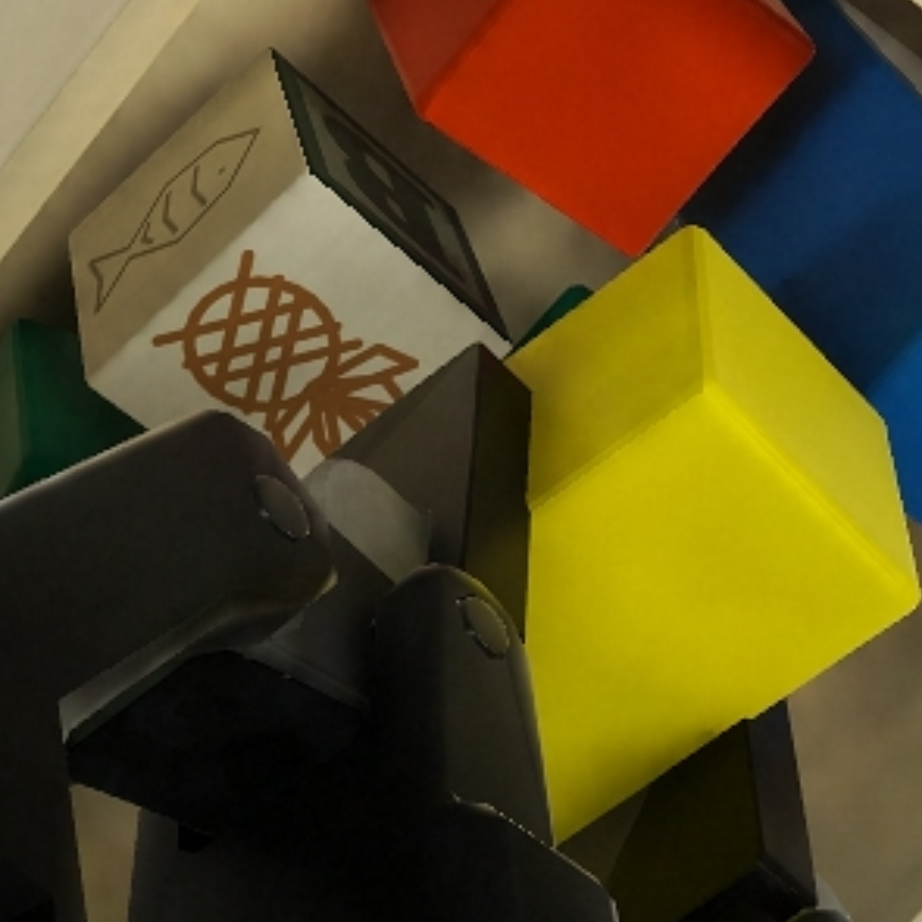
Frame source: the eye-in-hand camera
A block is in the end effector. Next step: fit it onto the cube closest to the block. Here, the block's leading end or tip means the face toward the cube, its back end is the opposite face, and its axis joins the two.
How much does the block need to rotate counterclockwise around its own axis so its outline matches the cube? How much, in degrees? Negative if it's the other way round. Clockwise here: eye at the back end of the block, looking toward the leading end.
0
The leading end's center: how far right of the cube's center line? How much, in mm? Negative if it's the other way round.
+16.1
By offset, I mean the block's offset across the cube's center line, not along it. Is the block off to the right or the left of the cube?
It's off to the right.
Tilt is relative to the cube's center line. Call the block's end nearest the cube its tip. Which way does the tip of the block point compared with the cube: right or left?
Right
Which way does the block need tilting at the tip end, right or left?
Left
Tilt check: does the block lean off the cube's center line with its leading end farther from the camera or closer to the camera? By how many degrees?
Farther, 6°
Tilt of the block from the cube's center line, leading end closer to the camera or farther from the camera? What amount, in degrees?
Farther, 6°
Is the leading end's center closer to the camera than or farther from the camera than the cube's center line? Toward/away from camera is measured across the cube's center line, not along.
Farther
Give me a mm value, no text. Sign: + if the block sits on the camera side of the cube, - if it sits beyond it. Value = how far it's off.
-8.3
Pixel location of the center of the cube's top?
(306, 366)
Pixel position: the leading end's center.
(541, 508)
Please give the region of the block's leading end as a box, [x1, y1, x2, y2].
[197, 212, 892, 770]
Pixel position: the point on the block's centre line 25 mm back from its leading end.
(539, 677)
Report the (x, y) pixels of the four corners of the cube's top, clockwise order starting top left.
(76, 384), (310, 167), (523, 350), (302, 549)
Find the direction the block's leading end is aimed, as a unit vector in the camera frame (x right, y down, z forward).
[-0.06, -0.45, 0.89]
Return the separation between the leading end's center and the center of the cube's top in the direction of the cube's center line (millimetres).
23.8 mm
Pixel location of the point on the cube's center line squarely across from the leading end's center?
(348, 503)
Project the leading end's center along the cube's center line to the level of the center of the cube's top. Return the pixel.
(484, 374)
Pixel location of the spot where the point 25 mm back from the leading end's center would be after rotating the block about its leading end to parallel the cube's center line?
(614, 677)
